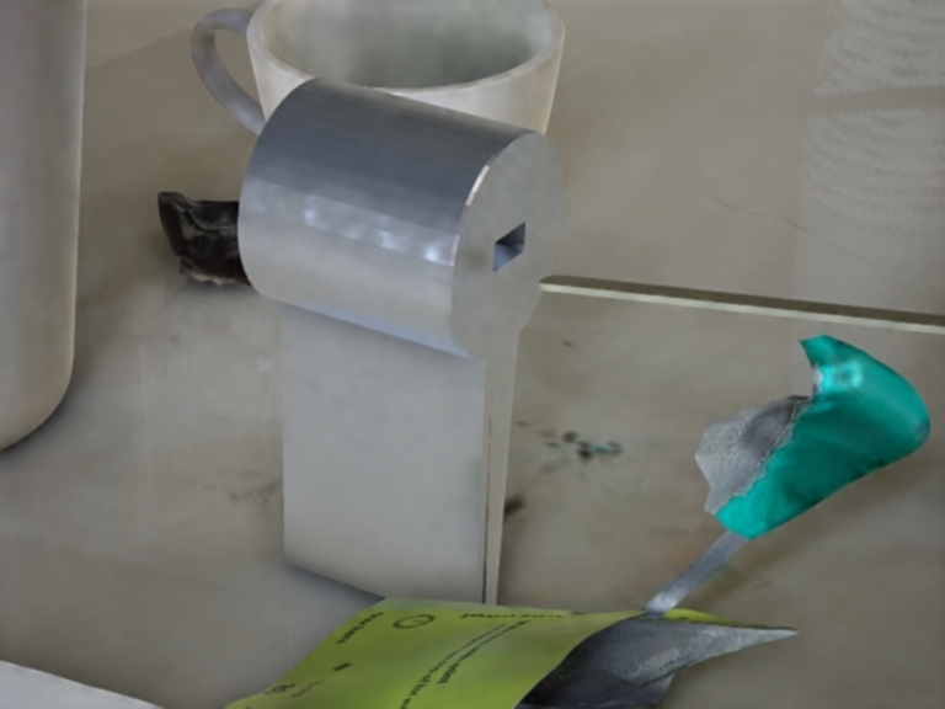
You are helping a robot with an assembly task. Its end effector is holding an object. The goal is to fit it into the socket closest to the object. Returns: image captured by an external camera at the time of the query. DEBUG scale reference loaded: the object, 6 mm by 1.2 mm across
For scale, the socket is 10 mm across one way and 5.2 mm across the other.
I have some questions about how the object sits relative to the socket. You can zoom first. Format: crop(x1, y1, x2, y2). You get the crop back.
crop(460, 140, 760, 440)
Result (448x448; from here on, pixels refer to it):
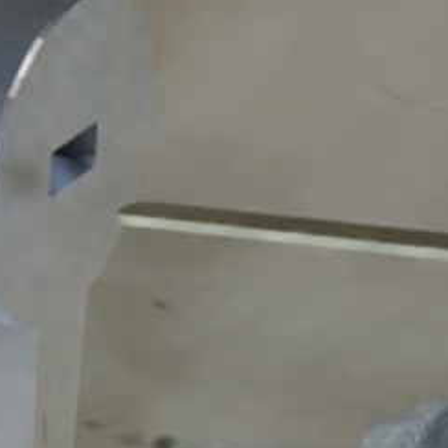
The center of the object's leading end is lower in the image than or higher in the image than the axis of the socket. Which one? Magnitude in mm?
4 mm lower
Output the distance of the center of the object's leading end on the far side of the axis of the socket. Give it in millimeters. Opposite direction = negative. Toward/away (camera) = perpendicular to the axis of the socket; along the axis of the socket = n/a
+3
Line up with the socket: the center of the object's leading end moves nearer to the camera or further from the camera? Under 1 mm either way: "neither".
Nearer
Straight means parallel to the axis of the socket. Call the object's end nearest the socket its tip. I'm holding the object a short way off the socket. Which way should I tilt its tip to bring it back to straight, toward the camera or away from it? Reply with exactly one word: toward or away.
toward
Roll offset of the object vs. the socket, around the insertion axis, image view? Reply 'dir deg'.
cw 8
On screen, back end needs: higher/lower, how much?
Lower, 8°
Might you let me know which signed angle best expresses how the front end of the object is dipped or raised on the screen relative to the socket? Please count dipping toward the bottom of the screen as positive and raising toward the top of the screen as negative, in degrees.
+8°
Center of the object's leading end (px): (124, 211)
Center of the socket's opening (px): (73, 159)
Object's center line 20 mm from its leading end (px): (295, 230)
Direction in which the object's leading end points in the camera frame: [-0.85, -0.11, 0.51]
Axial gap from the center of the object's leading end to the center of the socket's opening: 6 mm
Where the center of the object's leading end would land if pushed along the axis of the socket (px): (77, 198)
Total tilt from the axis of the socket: 10°
